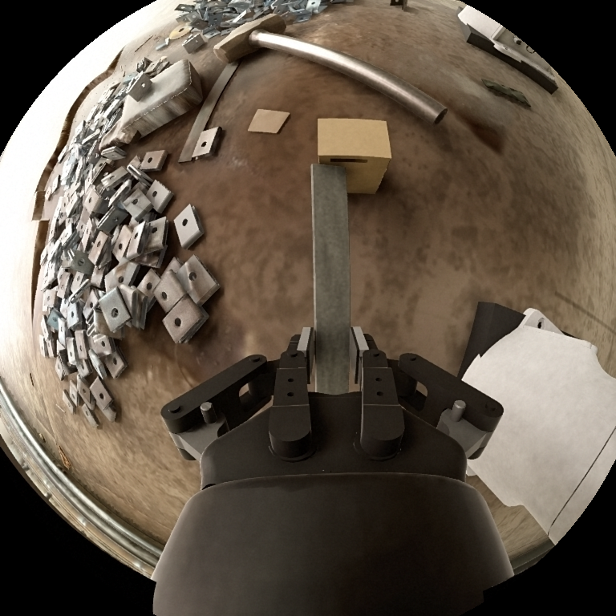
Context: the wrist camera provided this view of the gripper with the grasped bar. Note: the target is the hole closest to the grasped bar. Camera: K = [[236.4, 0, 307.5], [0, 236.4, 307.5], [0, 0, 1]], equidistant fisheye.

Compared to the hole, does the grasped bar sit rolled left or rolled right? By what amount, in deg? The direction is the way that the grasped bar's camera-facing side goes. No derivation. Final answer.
right, 17°

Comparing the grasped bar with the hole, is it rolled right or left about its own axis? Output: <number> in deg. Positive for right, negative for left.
17

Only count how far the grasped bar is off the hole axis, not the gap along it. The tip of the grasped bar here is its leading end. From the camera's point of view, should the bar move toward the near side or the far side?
Toward the near side.

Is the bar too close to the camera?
No.

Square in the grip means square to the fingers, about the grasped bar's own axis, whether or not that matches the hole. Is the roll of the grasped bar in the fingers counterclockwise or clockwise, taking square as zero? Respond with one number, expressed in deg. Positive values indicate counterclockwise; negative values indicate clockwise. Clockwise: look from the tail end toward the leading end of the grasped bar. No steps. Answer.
-16

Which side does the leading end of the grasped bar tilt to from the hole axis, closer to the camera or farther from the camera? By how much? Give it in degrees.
closer, 3°

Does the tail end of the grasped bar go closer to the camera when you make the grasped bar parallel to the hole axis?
yes

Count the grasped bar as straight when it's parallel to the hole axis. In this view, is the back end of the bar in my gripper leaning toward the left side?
No

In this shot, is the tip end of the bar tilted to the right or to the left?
It's tilted to the left.
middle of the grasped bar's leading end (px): [328, 166]
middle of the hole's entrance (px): [348, 160]
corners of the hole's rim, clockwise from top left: [330, 158], [367, 159], [366, 162], [330, 161]
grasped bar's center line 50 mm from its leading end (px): [331, 233]
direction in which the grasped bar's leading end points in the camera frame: [-0.02, -0.99, -0.12]
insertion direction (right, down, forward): [0.01, -1.00, -0.07]
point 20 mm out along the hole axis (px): [350, 185]
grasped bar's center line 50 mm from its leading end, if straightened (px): [328, 232]
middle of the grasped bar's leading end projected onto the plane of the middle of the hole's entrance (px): [328, 164]
